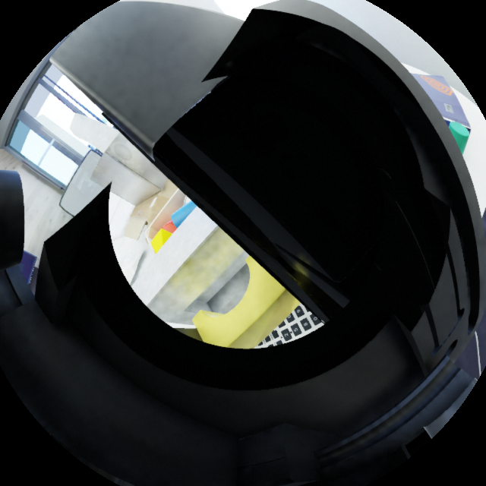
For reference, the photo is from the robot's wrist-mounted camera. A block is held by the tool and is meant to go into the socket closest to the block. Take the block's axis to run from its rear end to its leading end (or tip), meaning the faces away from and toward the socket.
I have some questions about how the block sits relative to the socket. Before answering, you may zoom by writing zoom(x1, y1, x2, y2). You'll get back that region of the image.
zoom(150, 200, 310, 360)
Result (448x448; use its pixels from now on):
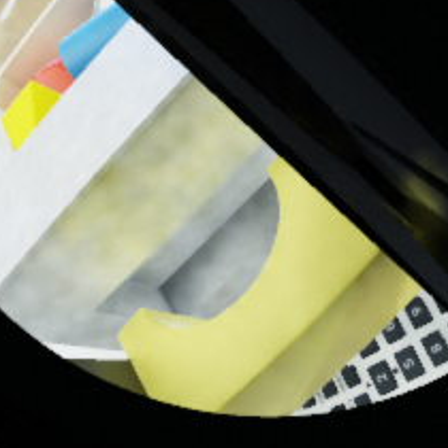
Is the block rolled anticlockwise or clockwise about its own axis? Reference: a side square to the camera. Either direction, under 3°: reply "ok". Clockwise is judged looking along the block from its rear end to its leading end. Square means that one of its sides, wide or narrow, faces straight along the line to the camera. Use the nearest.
Anticlockwise
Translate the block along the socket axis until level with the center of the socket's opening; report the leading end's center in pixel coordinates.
[226, 235]
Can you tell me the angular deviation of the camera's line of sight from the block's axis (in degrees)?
56.4
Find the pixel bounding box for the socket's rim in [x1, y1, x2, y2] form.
[93, 108, 349, 325]
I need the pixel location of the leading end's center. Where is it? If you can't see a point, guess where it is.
[241, 256]
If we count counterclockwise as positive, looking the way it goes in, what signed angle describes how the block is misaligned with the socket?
4.2°
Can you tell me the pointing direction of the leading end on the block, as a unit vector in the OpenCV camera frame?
[-0.51, -0.52, 0.69]
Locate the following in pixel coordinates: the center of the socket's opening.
[227, 235]
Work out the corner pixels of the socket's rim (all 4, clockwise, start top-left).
[292, 108], [349, 161], [180, 325], [93, 311]
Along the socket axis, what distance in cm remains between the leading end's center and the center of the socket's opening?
0.65 cm
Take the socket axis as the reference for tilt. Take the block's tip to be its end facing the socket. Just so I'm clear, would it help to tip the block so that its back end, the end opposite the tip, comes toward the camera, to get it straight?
No
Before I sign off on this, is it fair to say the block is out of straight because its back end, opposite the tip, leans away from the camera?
No
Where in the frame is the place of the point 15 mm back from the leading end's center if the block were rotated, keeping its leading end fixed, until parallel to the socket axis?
[279, 307]
